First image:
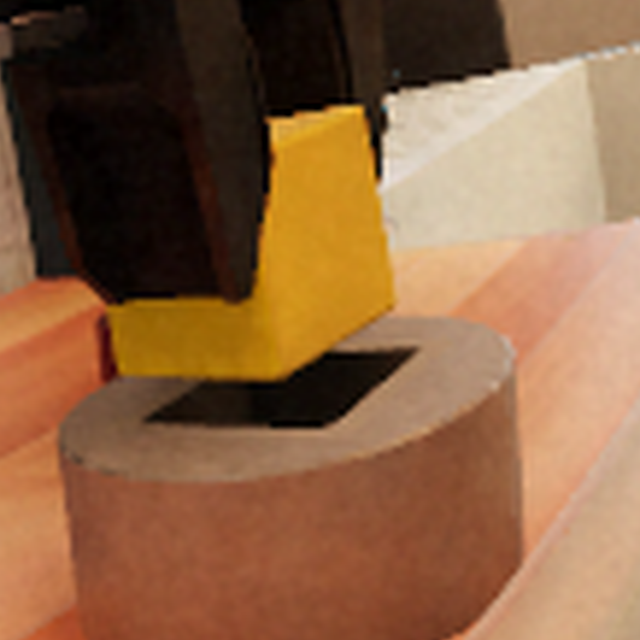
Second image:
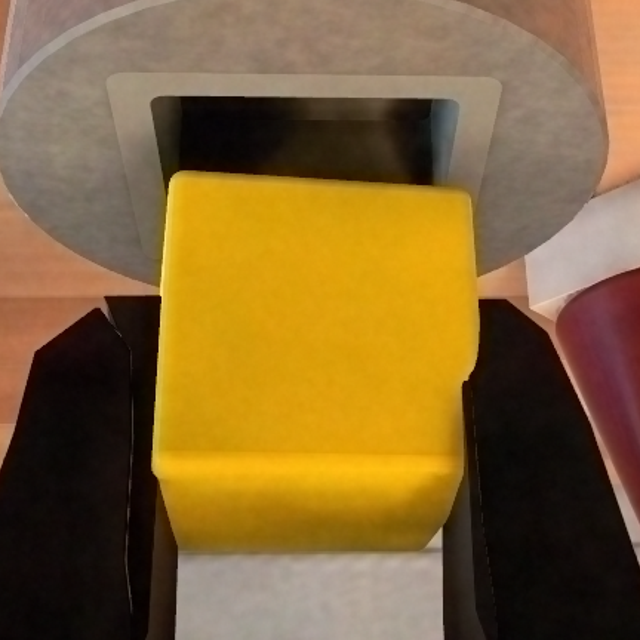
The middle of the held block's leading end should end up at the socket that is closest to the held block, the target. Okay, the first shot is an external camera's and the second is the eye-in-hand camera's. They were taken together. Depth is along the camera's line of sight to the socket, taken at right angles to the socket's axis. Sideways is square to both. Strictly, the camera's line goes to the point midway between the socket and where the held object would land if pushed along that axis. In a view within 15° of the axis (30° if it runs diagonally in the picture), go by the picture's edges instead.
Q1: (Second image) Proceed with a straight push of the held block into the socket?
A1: No. Turn the held block 7° anticlockwise, as seen from its tail end. Move the held block 3.0 mm toward the viewer. Then push it straight in.

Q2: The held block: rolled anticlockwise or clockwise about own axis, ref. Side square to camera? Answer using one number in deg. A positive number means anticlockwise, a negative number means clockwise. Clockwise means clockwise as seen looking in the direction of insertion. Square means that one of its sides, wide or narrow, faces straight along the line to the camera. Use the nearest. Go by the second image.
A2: -7

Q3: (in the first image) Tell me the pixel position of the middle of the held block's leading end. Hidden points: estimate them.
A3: (260, 344)

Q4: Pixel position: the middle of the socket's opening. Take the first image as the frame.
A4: (283, 387)

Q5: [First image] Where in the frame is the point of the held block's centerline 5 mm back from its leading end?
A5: (254, 310)

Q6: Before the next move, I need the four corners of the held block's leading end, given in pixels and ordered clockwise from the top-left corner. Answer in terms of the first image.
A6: (114, 378), (242, 313), (402, 306), (281, 382)

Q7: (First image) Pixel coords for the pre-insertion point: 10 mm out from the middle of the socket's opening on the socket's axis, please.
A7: (275, 318)

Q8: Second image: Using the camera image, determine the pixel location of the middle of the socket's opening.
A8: (306, 177)

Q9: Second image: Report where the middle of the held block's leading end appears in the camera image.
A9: (306, 242)

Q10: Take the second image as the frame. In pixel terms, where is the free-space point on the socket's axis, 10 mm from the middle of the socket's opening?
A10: (306, 260)

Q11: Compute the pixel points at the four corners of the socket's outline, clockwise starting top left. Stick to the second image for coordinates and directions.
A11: (148, 95), (461, 98), (435, 244), (174, 244)

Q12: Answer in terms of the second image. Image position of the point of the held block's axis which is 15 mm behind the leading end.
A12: (306, 375)

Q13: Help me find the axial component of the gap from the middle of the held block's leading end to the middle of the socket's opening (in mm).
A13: 6.3 mm

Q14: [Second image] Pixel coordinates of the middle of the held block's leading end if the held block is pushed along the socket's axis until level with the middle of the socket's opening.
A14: (306, 191)

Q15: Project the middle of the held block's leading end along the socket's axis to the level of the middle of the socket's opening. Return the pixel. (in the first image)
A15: (265, 387)
